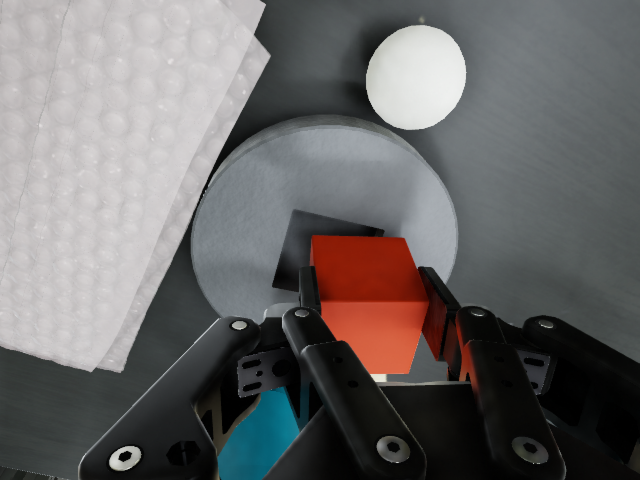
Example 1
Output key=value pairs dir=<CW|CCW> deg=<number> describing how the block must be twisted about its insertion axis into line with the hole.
dir=CW deg=12
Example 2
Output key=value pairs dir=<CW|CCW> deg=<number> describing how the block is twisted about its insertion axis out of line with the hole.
dir=CCW deg=12
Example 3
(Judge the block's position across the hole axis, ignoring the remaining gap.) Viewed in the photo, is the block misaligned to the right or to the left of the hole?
Right
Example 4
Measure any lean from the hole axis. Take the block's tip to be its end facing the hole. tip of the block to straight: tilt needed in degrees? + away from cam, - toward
+6°
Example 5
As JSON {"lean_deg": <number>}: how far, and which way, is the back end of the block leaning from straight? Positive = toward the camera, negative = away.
{"lean_deg": -6}
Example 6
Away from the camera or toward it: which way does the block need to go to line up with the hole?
toward
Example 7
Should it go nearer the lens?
Yes
